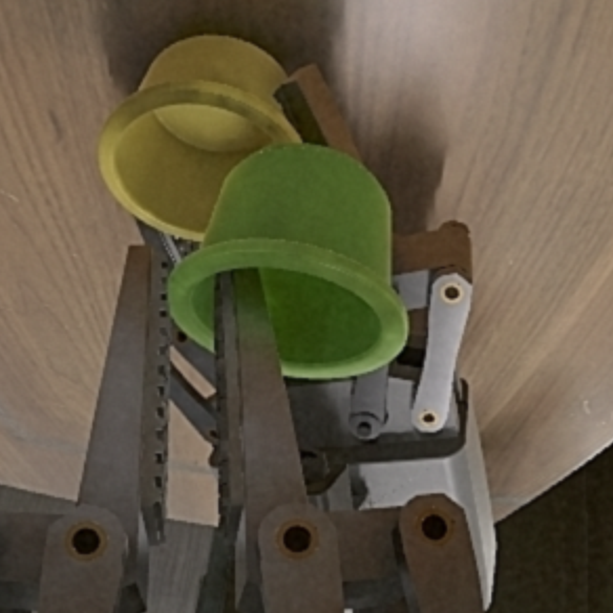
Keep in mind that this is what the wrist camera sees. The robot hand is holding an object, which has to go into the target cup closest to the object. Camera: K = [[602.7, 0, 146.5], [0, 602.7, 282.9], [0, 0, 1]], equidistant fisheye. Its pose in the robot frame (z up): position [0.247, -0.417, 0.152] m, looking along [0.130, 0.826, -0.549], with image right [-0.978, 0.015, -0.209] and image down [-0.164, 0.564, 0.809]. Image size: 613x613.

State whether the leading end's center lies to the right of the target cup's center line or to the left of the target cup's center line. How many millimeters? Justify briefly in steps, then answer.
Leading end at [307, 198], target cup at [200, 175]
Gap along the axis ≈ 9.2 mm
Pushed straight in, it lands at [308, 171]
Its miss has a component of 107.1 px to the right
Scale that way ≈ 4.03 px/mm
Offset = 107.1 / 4.03 = 26.6 mm
Answer: 26.6 mm right
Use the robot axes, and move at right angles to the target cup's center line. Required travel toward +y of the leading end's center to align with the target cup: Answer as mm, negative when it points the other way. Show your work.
Move to the right ≈ -26.6 mm, along [-1.00, -0.02, 0.00]
Move away from the viewer ≈ 6.9 mm, along [-0.02, 1.00, 0.00]
y: -26.6 × -0.02 + 6.9 × 1.0 = 7.4 mm
Answer: 7.4
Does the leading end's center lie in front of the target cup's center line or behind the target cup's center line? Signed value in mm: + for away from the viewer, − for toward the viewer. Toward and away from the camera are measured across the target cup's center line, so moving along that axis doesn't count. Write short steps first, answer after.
Leading end at [307, 198], target cup at [200, 175]
Gap along the axis ≈ 9.2 mm
Pushed straight in, it lands at [308, 171]
Its miss has a component of 19.8 px toward the viewer
Scale that way ≈ 2.87 px/mm
Offset = 19.8 / 2.87 = 6.9 mm
Answer: -6.9
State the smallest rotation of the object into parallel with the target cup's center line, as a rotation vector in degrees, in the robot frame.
[4, -4, 0]
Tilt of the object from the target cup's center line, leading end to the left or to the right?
Right
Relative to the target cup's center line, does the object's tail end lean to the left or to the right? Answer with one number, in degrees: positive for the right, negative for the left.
-5
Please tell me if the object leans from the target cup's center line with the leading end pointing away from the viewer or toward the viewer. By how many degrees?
4 degrees toward
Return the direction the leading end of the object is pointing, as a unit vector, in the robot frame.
[-0.08, -0.07, -0.99]
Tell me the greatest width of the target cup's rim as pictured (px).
177
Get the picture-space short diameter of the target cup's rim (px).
123
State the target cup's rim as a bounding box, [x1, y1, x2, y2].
[115, 105, 289, 233]
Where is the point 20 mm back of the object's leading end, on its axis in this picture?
[294, 268]
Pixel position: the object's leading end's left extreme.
[231, 182]
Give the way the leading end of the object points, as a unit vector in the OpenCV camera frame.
[0.28, -0.83, 0.48]
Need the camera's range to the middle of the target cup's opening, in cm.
15.4 cm
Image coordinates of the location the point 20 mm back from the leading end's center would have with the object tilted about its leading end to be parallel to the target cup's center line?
[303, 266]
